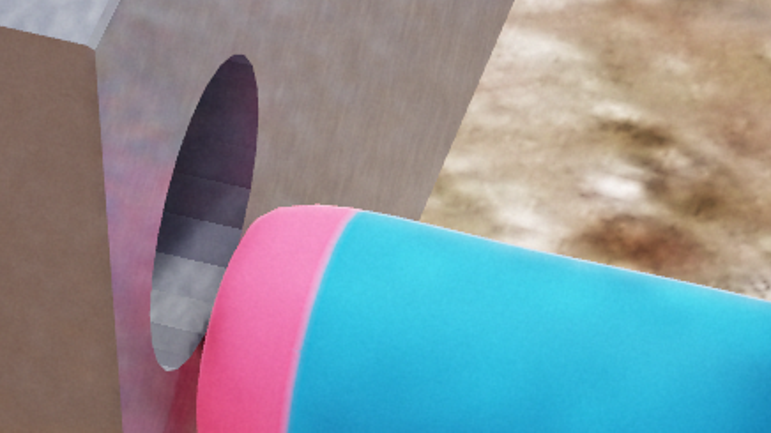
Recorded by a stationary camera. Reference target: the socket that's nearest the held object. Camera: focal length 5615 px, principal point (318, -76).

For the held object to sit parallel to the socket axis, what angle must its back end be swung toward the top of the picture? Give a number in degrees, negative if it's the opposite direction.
-0.9
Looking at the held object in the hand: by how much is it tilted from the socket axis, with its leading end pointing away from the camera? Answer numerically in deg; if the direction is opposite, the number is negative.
-1.0
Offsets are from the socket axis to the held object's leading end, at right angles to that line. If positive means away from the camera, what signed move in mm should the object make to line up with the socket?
-13 mm
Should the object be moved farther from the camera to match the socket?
No
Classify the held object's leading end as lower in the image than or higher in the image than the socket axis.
Lower
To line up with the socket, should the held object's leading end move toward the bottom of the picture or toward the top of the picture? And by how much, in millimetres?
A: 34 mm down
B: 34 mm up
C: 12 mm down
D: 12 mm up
D
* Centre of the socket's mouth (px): (205, 212)
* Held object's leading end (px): (230, 340)
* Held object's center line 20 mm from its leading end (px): (419, 382)
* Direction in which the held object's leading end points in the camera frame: [-0.96, -0.19, 0.22]
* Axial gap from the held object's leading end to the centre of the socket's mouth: 2 mm
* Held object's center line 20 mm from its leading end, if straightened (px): (417, 385)
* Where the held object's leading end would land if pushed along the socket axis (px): (209, 335)
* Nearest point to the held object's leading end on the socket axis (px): (226, 217)
